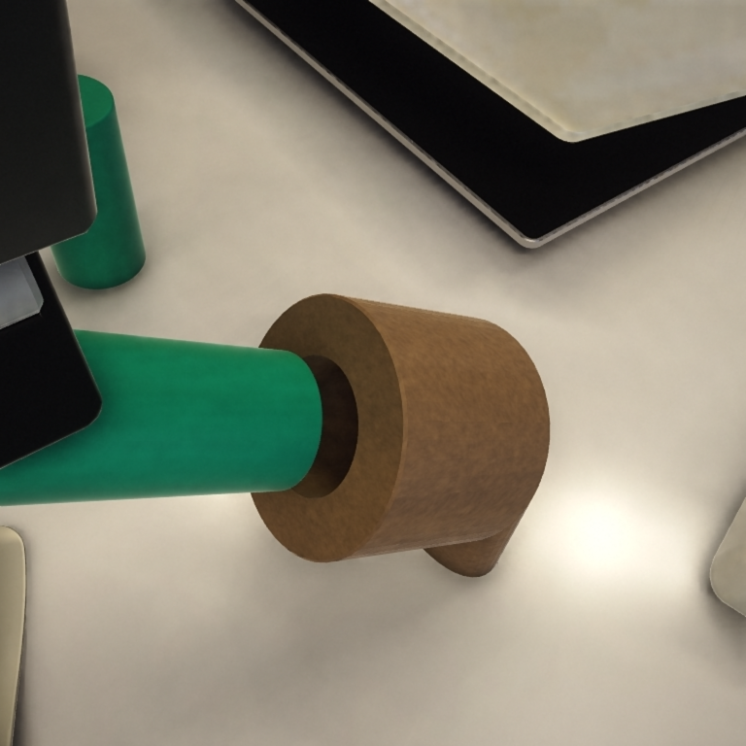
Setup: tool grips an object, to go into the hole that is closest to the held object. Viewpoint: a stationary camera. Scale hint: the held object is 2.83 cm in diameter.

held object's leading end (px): [279, 420]
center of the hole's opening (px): [311, 426]
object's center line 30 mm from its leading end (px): [139, 417]
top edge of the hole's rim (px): [312, 355]
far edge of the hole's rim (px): [270, 425]
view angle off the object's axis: 54°
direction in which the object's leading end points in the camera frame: [0.74, 0.06, 0.67]
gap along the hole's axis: 5.6 mm
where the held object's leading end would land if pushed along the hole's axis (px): [302, 420]
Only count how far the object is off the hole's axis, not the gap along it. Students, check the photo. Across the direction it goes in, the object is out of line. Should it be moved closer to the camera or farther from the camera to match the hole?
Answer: Closer
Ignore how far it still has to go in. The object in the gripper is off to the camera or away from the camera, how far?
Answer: Away from the camera, 3.1 mm.
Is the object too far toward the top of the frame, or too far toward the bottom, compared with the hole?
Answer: Too far toward the top
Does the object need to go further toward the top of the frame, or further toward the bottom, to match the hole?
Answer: Further toward the bottom
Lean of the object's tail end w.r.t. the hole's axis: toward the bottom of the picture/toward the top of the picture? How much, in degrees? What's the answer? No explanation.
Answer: 0°
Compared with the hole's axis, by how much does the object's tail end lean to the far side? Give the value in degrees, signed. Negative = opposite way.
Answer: 0
